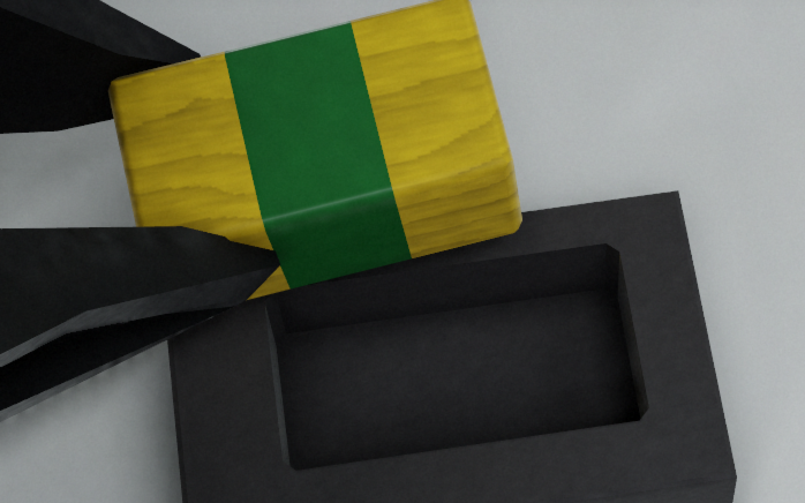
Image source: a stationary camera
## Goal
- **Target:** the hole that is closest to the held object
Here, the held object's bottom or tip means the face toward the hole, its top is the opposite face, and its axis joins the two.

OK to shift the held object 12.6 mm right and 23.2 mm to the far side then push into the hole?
No. That move goes the wrong way. Tilt the held object's top 3° right and 5° to the far side, pivoting on its bottom. Turn it 5° clockwise, as seen from its top. Shift the held object 12.6 mm right and 23.2 mm to the near side. Then push it straight in.
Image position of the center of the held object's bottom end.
(332, 192)
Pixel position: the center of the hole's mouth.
(454, 354)
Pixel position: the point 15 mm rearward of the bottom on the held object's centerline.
(315, 143)
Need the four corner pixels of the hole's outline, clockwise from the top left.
(263, 291), (617, 241), (651, 418), (283, 472)
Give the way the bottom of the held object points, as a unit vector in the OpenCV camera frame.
[0.03, 0.33, 0.94]
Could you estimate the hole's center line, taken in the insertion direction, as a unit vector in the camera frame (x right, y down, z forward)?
[-0.01, 0.42, 0.91]
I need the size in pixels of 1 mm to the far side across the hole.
7.0
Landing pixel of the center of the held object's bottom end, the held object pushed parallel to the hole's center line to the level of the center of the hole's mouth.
(335, 211)
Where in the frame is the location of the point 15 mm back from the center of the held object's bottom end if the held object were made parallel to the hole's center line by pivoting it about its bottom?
(320, 132)
